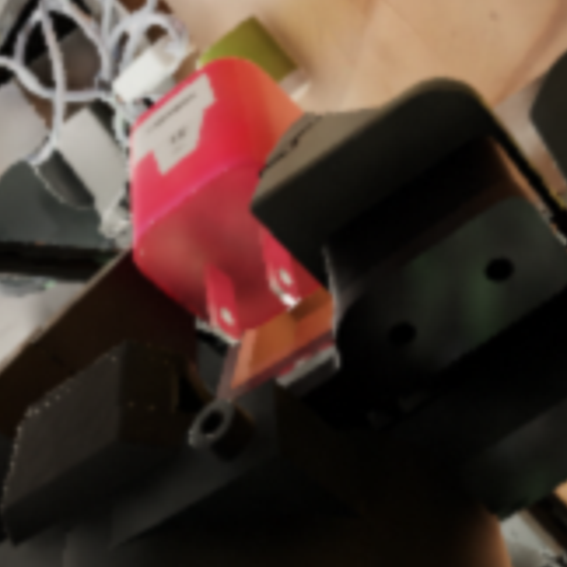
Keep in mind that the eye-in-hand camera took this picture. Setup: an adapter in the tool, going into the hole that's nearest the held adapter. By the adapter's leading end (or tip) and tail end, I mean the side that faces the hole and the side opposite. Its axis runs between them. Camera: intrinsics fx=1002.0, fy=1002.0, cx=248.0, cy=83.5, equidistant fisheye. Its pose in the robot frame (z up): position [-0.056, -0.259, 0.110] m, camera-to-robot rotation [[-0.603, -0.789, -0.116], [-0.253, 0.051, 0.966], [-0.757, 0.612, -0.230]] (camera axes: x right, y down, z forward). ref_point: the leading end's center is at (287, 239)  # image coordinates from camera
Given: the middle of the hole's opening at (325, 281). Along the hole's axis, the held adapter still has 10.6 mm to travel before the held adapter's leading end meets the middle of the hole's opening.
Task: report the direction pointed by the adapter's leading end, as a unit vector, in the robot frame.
[-0.93, 0.31, -0.20]

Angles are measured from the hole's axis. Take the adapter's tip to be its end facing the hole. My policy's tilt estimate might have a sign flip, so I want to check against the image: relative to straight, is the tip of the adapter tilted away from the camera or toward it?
The tip is tilted away from the camera.

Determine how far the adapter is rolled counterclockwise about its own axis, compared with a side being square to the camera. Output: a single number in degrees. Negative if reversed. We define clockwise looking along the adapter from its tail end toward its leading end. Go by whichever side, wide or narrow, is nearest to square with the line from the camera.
-22

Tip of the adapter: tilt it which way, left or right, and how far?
8° to the left

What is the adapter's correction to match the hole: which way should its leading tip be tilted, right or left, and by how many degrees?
Left, 8 degrees

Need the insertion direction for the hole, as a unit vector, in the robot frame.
[-1.00, 0.00, 0.00]

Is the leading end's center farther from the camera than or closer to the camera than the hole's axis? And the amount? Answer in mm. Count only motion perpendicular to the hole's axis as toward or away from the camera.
Unclear from this view: probably between 2.0 mm farther and 12.0 mm farther. A closer look or another angle would help.

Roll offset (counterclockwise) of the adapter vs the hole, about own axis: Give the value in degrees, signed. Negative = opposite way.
-1
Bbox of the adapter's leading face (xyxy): [231, 151, 354, 336]
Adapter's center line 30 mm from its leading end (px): (188, 150)
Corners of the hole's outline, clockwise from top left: (266, 285), (392, 202), (398, 275), (247, 370)
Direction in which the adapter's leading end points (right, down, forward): [0.64, 0.63, 0.45]
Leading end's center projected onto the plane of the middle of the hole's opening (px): (318, 278)
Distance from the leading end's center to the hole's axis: 4.5 mm
